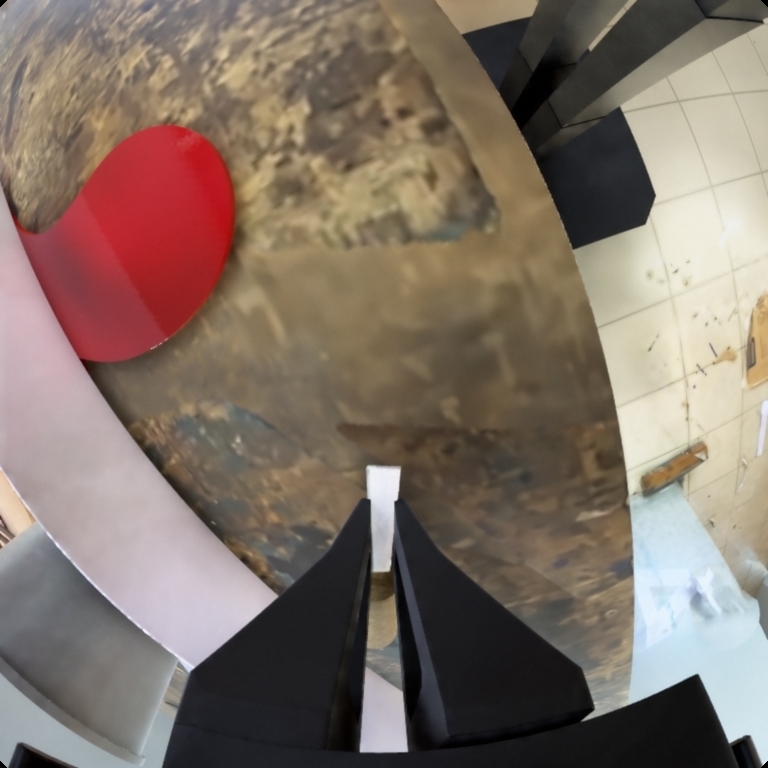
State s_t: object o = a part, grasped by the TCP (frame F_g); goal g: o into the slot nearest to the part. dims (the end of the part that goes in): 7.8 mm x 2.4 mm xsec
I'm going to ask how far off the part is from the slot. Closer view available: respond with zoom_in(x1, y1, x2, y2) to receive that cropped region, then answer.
zoom_in(330, 480, 450, 600)
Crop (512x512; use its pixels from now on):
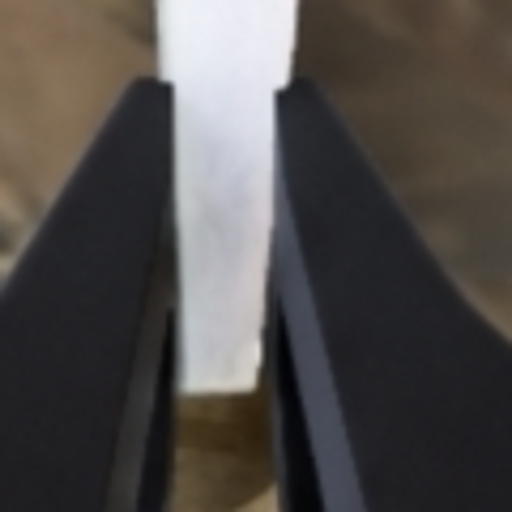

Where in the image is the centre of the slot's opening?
(185, 432)

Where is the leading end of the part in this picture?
(216, 389)

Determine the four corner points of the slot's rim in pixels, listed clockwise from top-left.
(135, 409), (243, 424), (237, 455), (127, 440)

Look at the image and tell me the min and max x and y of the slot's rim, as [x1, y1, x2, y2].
[127, 409, 243, 455]

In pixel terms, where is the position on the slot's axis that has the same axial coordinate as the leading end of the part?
(184, 391)

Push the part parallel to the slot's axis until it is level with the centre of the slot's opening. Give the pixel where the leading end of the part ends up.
(216, 430)

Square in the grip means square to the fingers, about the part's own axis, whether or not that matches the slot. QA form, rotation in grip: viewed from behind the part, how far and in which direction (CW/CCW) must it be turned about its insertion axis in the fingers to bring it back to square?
9° CCW

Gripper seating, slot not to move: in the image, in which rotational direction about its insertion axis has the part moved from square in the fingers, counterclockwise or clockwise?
Clockwise

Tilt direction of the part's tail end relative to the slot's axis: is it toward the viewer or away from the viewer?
Away

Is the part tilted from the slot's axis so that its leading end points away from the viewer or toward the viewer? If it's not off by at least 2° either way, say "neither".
Toward
